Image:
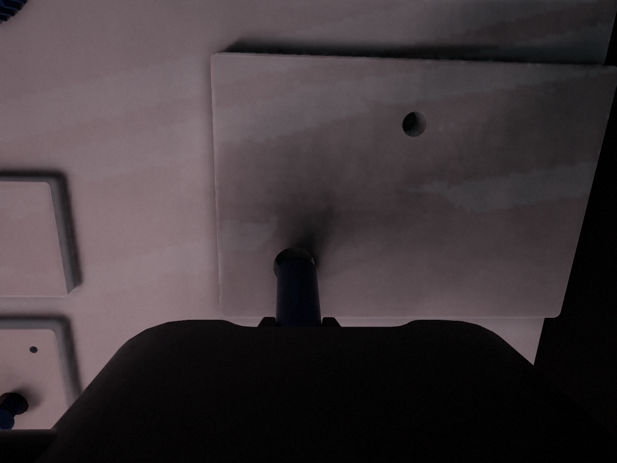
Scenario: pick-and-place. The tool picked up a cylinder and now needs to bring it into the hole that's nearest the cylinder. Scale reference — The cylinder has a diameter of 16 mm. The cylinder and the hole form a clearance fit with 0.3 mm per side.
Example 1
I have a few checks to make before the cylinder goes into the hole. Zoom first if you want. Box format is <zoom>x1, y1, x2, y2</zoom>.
<zoom>210, 210, 350, 350</zoom>
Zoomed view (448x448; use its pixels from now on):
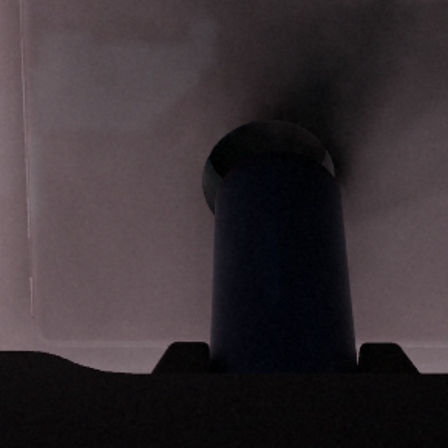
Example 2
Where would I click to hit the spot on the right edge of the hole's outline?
(334, 177)
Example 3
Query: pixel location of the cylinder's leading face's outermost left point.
(215, 205)
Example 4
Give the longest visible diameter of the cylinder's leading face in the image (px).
126 px
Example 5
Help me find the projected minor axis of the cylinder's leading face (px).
103 px
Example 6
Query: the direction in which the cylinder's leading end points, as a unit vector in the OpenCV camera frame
[-0.04, -0.49, 0.87]
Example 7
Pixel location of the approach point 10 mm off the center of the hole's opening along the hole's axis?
(271, 214)
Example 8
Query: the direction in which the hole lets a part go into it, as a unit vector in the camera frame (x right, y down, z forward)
[-0.05, -0.34, 0.94]
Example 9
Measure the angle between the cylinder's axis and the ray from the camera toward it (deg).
35°
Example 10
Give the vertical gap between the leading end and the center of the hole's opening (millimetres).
3.0 mm
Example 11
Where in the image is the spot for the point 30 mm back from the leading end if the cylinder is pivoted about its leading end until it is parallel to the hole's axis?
(286, 320)
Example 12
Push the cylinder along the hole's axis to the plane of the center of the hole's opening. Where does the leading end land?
(277, 192)
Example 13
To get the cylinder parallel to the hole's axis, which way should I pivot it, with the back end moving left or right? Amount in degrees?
Right, 1°
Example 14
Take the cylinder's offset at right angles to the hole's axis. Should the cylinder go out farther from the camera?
No
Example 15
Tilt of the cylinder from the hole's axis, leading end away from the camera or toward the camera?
Toward
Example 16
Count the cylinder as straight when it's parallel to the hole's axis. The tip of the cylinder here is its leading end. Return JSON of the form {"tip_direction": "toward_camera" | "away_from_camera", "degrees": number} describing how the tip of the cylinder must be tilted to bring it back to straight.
{"tip_direction": "away_from_camera", "degrees": 10}
